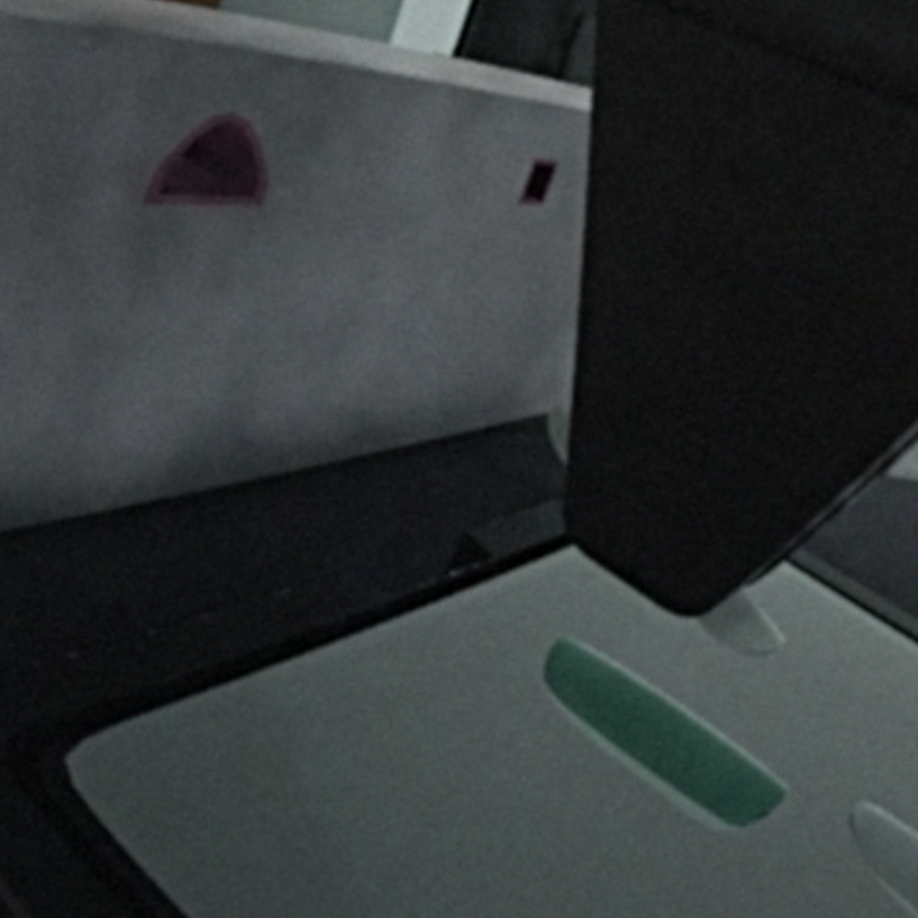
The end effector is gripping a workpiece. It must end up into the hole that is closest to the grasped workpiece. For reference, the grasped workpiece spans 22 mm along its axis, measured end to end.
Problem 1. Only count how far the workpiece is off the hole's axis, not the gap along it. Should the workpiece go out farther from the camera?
No

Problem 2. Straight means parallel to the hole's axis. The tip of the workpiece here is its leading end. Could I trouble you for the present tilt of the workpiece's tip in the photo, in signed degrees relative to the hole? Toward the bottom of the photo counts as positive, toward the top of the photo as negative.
-14.8°

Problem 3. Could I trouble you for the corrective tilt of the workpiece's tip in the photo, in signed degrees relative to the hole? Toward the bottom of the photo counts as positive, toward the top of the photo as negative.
+14.8°

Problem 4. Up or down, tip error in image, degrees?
Up 14.8°

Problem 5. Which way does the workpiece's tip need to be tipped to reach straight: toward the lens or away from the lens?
Away from the lens, by 5.3°.

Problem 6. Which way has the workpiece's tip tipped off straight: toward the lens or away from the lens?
Toward the lens, by 5.3°.

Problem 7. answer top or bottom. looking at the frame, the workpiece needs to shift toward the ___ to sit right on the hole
top

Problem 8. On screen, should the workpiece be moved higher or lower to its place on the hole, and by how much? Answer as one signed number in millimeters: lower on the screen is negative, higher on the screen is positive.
+3 mm

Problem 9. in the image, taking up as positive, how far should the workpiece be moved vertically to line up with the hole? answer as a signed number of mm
+3 mm
